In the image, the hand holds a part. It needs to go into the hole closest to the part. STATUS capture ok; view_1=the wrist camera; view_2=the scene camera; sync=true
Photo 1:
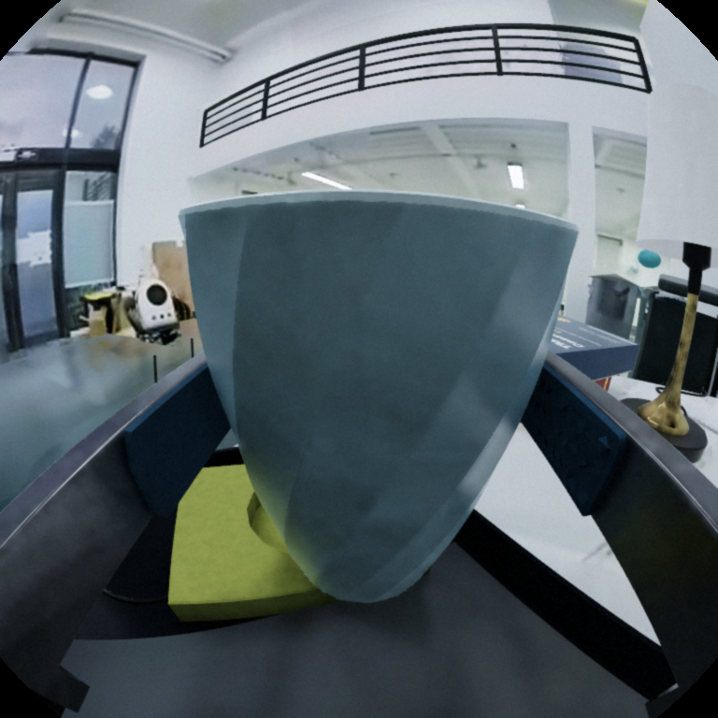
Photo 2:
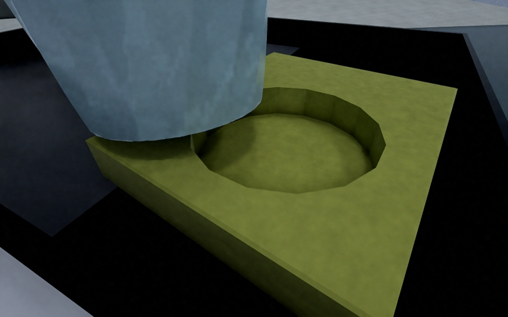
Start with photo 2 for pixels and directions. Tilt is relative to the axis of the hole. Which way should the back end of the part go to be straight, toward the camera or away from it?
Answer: Toward the camera, by 8°.
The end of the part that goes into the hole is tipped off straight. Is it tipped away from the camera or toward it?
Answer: toward
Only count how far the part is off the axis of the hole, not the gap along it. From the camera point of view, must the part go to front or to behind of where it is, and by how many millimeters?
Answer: To front, 10.9 mm
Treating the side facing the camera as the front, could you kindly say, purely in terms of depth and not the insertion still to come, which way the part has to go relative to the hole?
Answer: Toward the front
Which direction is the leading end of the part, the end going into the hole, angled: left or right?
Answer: right
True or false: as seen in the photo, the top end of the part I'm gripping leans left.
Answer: True
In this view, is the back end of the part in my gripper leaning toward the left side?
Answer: Yes
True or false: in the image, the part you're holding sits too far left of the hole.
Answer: True
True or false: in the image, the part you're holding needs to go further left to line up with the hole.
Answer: False
